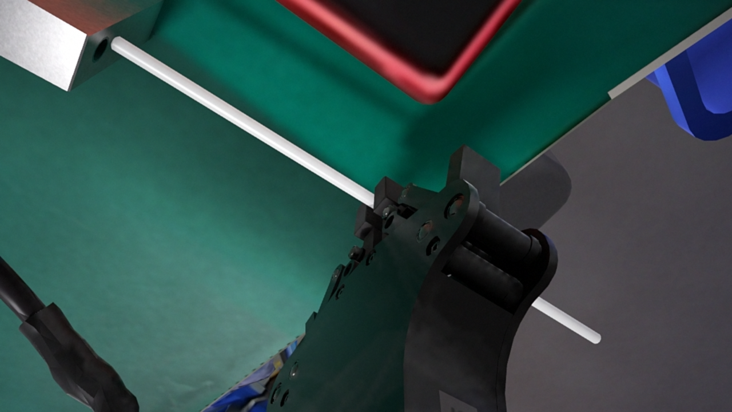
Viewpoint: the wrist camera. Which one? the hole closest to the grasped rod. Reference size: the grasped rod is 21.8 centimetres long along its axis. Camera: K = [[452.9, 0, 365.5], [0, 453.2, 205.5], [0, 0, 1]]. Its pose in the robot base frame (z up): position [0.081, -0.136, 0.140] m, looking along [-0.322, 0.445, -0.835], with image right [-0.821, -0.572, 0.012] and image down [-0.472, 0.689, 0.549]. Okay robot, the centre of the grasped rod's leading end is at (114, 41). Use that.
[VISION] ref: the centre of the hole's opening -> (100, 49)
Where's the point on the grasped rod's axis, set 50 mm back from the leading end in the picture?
(257, 129)
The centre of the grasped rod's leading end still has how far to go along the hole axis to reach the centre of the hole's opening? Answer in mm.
1 mm
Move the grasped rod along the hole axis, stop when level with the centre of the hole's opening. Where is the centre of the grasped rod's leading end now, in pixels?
(110, 39)
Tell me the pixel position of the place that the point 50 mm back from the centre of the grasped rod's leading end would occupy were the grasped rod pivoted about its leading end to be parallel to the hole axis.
(258, 126)
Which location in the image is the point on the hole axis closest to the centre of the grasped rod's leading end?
(104, 52)
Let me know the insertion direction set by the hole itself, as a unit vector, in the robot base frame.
[1.00, 0.00, 0.00]
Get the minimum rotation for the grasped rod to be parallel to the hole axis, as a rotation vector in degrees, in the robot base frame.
[0, -4, 0]
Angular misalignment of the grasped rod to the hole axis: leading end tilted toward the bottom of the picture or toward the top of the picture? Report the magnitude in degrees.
Up, 1°
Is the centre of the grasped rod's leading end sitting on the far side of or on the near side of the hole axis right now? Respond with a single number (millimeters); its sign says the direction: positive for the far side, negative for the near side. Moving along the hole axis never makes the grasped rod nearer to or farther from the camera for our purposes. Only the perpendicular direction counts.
3
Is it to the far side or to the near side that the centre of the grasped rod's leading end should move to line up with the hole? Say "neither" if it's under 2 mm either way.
Near side
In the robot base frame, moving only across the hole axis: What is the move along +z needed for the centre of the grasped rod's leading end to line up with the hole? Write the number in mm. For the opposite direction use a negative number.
5
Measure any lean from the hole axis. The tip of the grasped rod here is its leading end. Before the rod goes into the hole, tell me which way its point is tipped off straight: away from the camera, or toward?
Away
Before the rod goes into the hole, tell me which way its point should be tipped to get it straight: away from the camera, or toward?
Toward
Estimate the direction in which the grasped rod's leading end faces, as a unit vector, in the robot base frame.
[1.00, 0.01, -0.06]
